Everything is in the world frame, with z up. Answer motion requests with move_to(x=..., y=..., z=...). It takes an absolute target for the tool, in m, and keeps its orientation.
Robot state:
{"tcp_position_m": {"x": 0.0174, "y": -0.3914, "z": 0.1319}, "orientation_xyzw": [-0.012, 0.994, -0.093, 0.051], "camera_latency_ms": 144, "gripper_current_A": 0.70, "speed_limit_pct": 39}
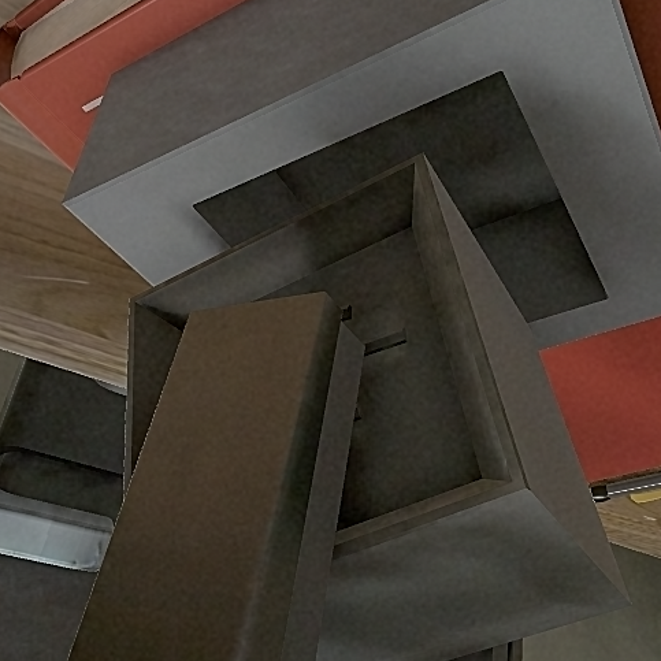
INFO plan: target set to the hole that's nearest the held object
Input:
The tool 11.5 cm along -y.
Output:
move_to(x=0.0174, y=-0.5064, z=0.1319)
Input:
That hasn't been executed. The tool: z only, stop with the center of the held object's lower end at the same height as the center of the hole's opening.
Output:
move_to(x=0.0174, y=-0.3914, z=0.1180)
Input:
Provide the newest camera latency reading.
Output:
144 ms
